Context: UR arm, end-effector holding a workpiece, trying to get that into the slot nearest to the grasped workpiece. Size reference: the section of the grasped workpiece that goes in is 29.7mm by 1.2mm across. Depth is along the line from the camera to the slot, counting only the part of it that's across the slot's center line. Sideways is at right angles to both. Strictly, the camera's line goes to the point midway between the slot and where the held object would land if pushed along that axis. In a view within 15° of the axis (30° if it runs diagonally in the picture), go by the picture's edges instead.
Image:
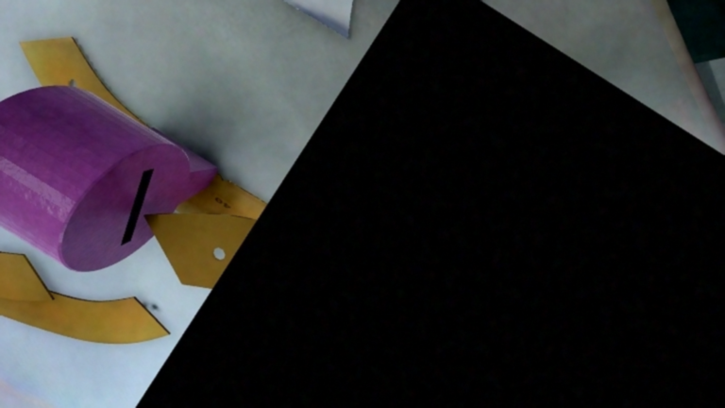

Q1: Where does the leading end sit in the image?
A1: (144, 214)
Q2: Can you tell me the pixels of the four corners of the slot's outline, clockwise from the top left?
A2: (143, 171), (154, 168), (130, 241), (120, 246)
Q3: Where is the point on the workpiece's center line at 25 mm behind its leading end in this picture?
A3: (202, 252)
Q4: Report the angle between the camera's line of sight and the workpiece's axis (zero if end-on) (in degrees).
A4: 64.5 degrees
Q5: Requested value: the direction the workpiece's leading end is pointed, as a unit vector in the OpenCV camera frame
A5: [-0.84, -0.54, -0.01]
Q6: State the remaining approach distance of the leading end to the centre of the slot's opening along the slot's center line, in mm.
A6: 1.7 mm
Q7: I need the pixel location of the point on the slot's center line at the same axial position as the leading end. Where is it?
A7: (140, 211)
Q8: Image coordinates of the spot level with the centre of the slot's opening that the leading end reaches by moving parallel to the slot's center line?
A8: (140, 212)
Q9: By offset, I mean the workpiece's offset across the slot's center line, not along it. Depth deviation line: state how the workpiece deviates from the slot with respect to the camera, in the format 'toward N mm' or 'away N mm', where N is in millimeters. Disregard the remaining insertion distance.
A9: away 3.9 mm
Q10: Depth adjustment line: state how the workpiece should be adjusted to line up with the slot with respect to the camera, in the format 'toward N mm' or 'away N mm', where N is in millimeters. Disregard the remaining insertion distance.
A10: toward 3.9 mm
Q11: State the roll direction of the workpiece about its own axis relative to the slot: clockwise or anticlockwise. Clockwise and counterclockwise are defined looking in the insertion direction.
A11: Clockwise
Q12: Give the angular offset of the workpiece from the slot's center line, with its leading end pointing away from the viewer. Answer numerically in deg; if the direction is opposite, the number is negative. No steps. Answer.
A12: -0.8
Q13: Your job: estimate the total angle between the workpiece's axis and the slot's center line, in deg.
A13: 1.1 degrees
